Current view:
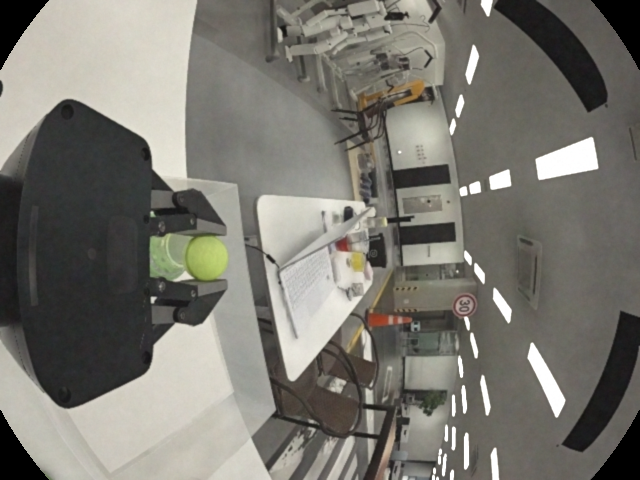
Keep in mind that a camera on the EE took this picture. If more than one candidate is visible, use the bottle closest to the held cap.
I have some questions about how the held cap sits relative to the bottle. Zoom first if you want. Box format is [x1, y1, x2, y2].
[150, 210, 250, 310]
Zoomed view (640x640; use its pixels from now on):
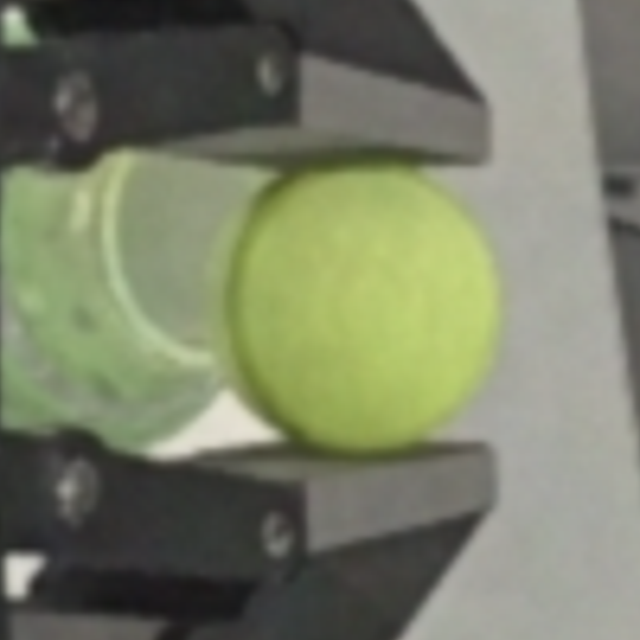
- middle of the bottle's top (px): (263, 229)
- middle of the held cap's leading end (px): (337, 306)
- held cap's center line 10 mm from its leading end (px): (363, 305)
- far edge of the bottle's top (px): (352, 225)
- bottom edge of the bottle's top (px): (272, 349)
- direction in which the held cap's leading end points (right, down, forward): [-0.68, 0.07, 0.73]
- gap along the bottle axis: 0.009 m
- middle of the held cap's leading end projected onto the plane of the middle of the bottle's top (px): (289, 308)
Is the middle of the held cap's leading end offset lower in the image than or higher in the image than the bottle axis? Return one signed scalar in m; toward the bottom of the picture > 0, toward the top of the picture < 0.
+0.009
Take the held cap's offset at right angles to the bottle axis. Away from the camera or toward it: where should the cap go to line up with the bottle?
Toward it
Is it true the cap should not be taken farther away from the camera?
Yes
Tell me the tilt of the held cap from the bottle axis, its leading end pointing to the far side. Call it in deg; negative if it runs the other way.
+24
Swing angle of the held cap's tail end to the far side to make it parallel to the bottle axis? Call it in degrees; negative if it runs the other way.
+24
